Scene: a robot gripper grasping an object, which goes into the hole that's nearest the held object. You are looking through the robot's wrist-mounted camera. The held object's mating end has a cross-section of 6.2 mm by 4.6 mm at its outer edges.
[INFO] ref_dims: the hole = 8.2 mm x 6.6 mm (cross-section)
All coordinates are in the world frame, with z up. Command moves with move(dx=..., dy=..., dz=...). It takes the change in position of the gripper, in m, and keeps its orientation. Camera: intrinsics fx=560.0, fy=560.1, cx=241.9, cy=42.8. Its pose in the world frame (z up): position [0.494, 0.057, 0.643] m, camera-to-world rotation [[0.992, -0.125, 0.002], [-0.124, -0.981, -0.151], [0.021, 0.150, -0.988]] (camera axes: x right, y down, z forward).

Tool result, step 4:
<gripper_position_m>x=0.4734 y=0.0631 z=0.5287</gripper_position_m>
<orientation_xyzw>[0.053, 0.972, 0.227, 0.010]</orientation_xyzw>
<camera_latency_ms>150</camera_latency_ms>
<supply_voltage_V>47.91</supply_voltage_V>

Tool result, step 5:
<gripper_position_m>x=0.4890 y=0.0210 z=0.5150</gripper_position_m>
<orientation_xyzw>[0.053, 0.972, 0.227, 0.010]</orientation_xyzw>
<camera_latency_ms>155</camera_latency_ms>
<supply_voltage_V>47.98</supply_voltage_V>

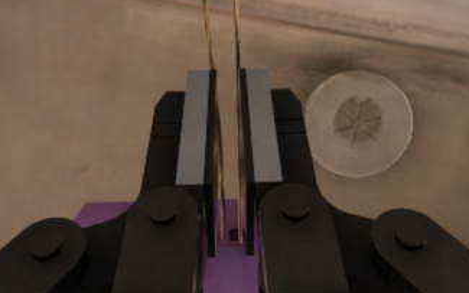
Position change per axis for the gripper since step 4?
x=0.0156 y=-0.0421 z=-0.0137
